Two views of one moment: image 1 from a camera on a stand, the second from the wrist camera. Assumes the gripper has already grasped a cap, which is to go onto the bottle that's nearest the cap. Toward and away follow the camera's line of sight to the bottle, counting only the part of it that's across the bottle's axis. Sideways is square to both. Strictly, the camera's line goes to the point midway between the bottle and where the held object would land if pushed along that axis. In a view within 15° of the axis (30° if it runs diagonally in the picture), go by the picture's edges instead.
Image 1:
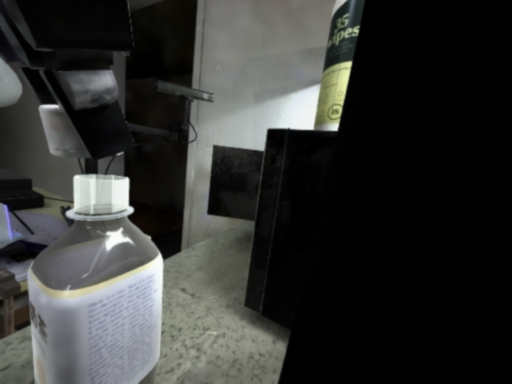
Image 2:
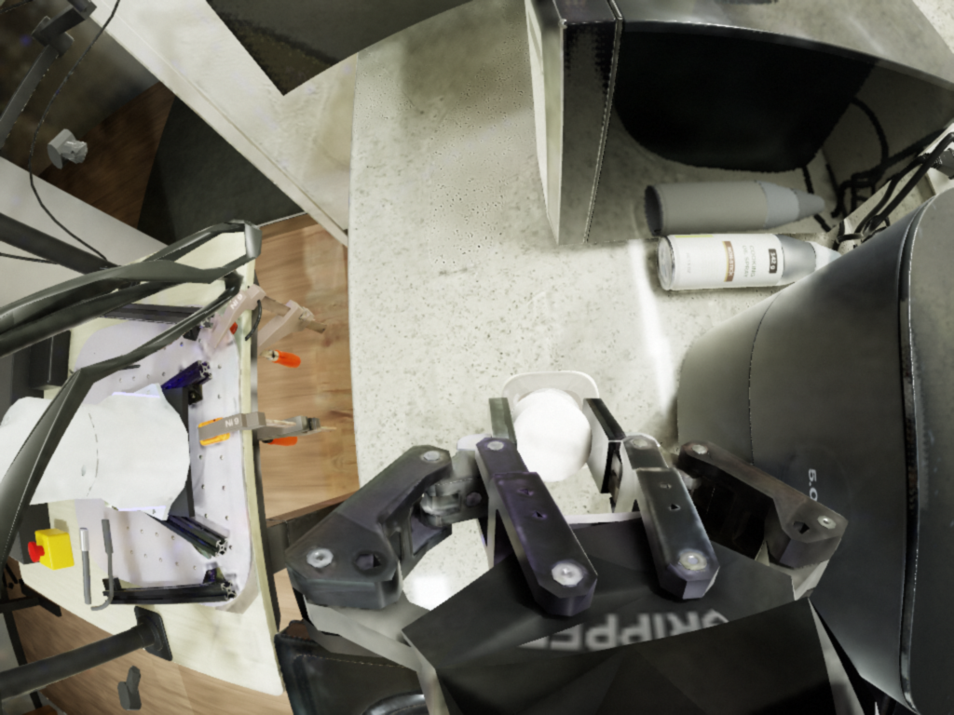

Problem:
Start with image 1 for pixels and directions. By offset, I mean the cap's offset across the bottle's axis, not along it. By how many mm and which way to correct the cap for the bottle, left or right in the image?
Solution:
5.7 mm right
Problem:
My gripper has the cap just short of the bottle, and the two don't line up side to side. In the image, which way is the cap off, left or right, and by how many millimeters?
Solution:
Left, 5.7 mm
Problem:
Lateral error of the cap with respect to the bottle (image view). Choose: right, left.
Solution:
Left
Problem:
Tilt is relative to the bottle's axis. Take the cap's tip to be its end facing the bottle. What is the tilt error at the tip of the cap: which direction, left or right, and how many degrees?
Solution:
Right, 7°
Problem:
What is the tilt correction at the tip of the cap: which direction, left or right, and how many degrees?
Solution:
Left, 7°
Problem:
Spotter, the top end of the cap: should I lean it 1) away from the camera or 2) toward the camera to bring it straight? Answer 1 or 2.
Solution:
1
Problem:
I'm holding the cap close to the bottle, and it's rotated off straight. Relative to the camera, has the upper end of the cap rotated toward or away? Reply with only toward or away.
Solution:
toward
